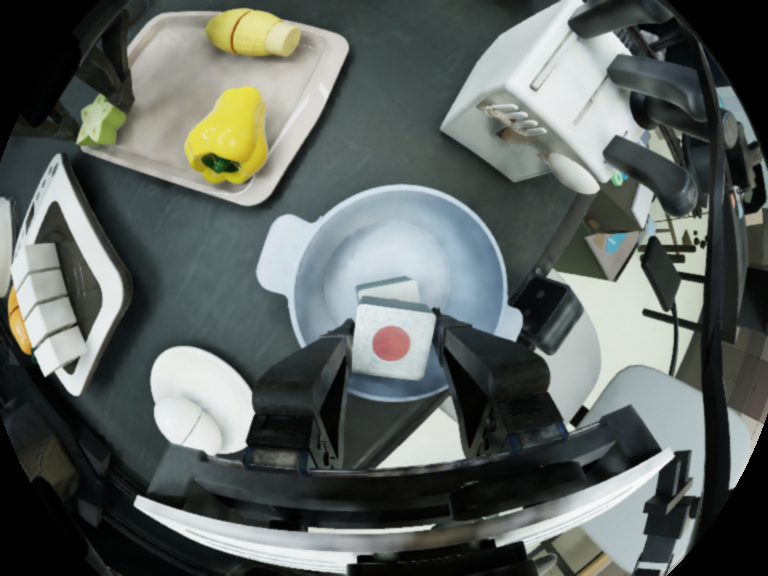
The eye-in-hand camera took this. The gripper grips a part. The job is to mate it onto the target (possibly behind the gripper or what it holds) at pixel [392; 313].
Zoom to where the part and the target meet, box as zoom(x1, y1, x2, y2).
zoom(330, 230, 480, 380)
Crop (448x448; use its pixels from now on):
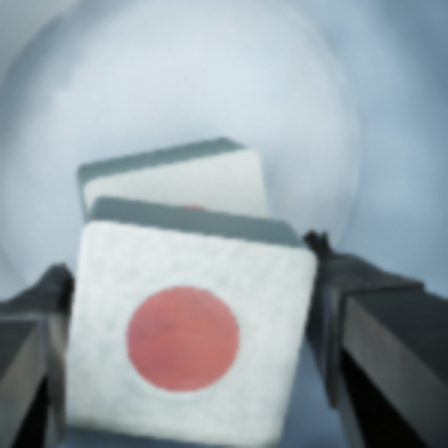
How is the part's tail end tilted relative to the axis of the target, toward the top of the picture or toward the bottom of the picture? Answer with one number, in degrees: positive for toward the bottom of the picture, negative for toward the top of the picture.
0.2
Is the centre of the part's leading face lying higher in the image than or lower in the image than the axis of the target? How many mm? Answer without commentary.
5 mm lower
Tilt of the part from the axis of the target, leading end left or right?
Right
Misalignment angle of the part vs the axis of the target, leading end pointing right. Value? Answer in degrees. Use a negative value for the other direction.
9.0
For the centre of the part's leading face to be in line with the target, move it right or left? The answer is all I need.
Right
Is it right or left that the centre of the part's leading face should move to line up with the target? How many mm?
5 mm right
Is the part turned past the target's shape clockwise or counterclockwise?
clockwise
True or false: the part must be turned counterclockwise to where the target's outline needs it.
True
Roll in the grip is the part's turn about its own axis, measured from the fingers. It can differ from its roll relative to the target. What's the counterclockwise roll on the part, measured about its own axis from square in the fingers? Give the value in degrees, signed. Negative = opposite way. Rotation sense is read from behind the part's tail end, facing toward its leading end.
-12.3
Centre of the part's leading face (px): [180, 300]
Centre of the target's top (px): [186, 249]
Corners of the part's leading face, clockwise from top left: [92, 192], [295, 221], [261, 399], [68, 374]
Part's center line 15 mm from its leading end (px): [183, 328]
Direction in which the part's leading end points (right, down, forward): [-0.02, -0.16, 0.99]
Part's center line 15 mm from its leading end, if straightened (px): [197, 327]
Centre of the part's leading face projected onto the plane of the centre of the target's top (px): [164, 275]
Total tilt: 9.0 degrees
